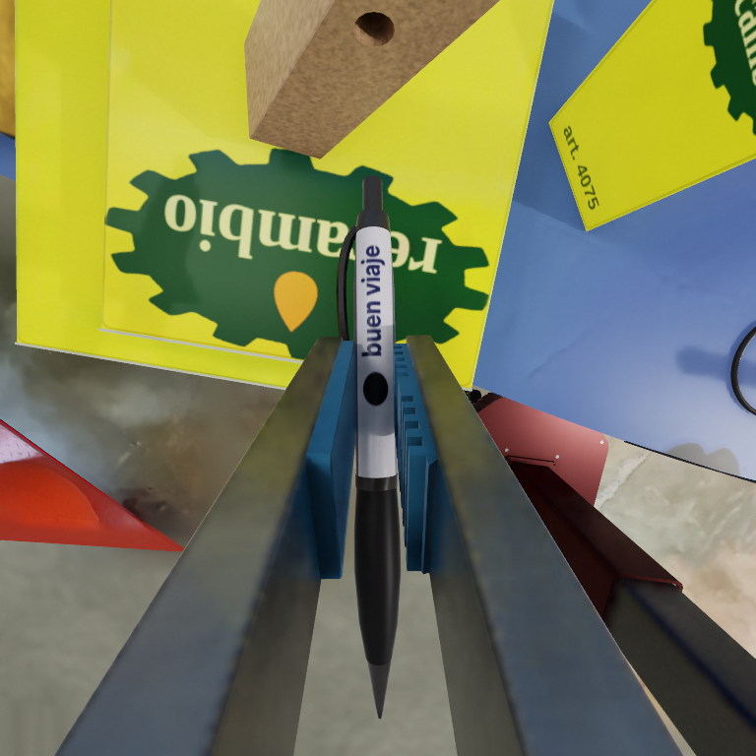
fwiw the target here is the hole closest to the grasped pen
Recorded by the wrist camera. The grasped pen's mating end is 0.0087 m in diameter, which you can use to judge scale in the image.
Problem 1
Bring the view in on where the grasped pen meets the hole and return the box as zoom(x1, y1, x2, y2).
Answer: zoom(170, 0, 560, 390)
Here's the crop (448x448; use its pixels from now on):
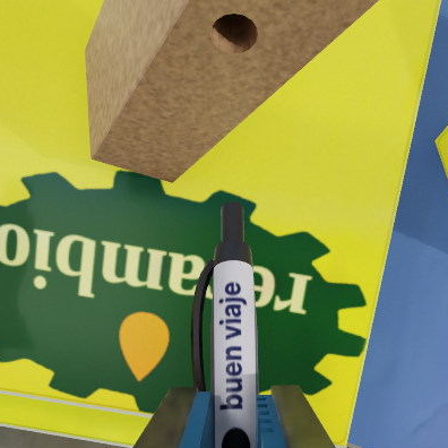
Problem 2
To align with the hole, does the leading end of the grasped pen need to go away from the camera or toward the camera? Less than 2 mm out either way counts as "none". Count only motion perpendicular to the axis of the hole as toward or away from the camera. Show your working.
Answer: Leading end at [232, 209], hole at [234, 34]
Gap along the axis ≈ 28.8 mm
Pushed straight in, it lands at [232, 68]
Its miss has a component of 33.3 px away from the camera
Scale that way ≈ 3.78 px/mm
Offset = 33.3 / 3.78 = 8.8 mm
Answer: toward
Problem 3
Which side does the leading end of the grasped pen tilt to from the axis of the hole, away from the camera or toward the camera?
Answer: away
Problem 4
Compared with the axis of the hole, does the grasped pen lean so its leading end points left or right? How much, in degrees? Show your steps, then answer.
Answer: Leading end at [232, 209]
50 mm back along its center line: [235, 421]
If it were straight, that would be at [232, 420]
The difference has a component of 2.6 px right
At about 4.17 px/mm, that's 2.6 / 4.17 = 0.6 mm
Its rear end leans asin(0.6 / 50) = 1° that way, so its leading end points left
Answer: 1 degree left
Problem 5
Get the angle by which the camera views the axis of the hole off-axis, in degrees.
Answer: 54
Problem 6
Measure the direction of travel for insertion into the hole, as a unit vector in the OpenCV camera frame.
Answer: [0.00, -0.99, -0.17]
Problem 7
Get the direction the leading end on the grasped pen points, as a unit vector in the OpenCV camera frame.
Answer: [-0.01, -1.00, 0.08]
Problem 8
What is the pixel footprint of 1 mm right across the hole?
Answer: 5.0
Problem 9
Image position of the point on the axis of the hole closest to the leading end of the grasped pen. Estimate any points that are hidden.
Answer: [234, 192]
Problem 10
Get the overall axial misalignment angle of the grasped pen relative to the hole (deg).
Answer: 14
